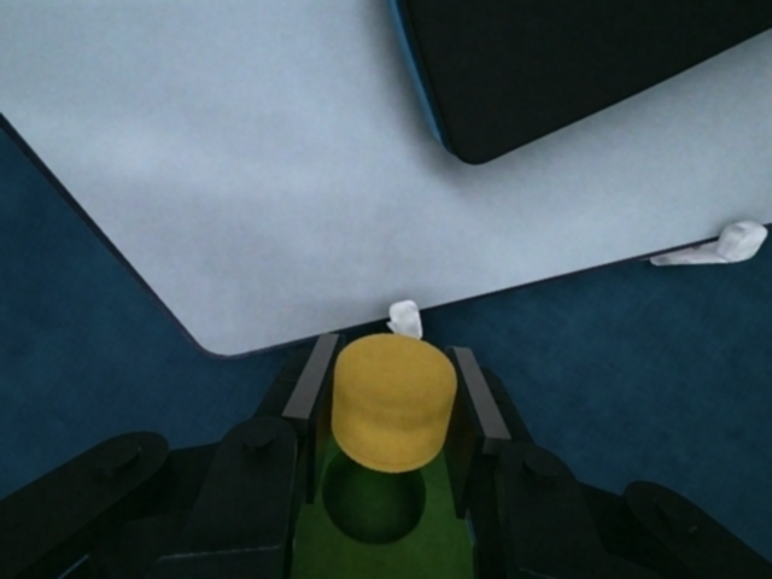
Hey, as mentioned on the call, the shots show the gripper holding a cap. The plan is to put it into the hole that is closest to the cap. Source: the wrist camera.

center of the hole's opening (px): (374, 485)
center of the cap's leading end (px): (388, 420)
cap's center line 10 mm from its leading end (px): (392, 392)
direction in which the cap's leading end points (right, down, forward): [-0.10, 0.90, 0.43]
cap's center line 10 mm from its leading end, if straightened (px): (393, 392)
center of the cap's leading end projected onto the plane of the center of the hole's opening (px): (374, 496)
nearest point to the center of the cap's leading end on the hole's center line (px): (388, 410)
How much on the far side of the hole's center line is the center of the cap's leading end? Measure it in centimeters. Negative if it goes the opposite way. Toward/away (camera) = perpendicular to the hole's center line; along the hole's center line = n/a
-0.34
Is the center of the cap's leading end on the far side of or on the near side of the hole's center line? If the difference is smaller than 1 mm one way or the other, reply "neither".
near side
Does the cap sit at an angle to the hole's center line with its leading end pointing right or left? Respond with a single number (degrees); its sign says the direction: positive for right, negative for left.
2
